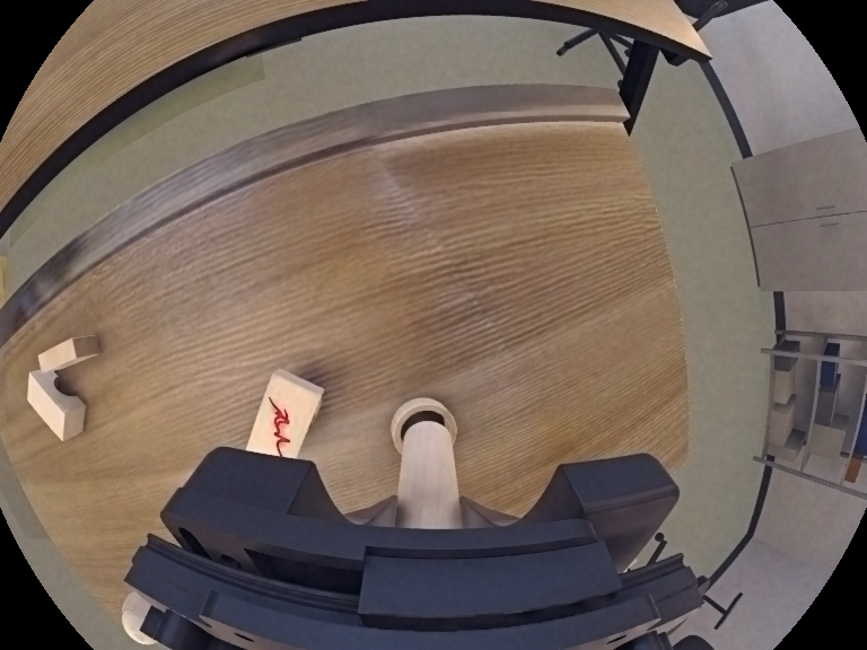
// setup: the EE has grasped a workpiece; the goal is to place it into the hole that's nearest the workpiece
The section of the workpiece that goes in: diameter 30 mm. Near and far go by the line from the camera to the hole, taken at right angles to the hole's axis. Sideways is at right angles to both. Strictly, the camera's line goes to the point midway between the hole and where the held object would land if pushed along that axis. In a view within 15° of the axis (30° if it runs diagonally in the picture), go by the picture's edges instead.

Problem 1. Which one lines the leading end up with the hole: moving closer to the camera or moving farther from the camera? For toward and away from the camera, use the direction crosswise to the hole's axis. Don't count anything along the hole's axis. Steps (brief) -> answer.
Leading end at (427, 441), hole at (425, 434)
Gap along the axis ≈ 7.0 mm
Pushed straight in, it lands at (425, 437)
Its miss has a component of 2.3 px farther from the camera
Scale that way ≈ 1.39 px/mm
Offset = 2.3 / 1.39 = 1.7 mm
Answer: closer
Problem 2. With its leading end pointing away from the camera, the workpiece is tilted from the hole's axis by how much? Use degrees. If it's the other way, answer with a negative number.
-5
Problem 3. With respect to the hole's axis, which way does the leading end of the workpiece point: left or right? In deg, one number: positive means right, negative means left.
15
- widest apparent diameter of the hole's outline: 52 px
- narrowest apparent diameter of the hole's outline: 46 px
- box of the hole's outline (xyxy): [400, 410, 450, 457]
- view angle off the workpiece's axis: 34 degrees
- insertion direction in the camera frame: [-0.22, -0.05, 0.97]
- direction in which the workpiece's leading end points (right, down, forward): [-0.02, -0.23, 0.97]
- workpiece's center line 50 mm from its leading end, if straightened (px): (448, 479)
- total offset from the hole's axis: 1.9 mm
